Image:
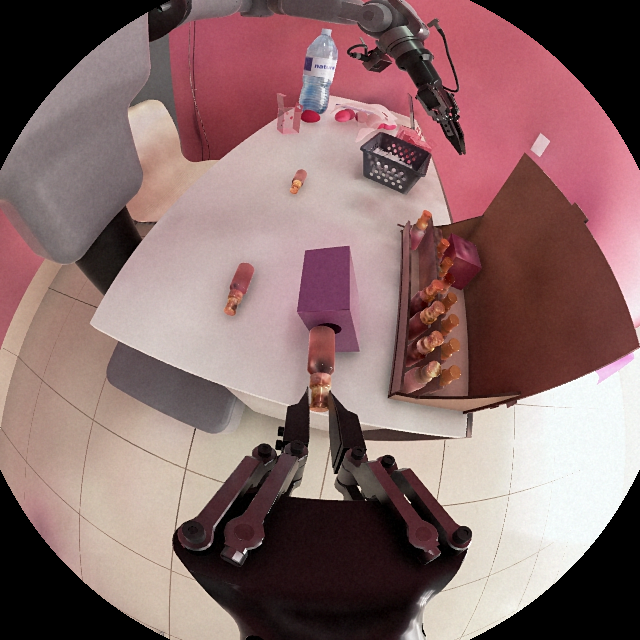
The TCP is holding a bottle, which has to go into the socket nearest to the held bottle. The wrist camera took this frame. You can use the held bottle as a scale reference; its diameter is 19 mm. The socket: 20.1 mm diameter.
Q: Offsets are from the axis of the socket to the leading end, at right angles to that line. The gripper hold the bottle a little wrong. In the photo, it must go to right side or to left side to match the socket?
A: Right side

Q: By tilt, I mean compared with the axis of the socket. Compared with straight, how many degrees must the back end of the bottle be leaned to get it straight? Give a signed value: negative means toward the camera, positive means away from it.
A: +8°

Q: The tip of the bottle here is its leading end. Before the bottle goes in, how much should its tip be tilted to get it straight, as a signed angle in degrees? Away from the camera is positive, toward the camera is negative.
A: -8°

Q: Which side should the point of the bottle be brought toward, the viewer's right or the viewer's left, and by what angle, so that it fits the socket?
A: The viewer's right, 2°

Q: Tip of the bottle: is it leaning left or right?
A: Left.
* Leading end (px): [322, 331]
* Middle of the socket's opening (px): [328, 329]
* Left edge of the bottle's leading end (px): [309, 331]
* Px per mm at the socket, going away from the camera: 0.6
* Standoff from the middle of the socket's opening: 4 mm
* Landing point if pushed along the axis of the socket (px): [322, 327]
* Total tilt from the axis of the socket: 8 degrees
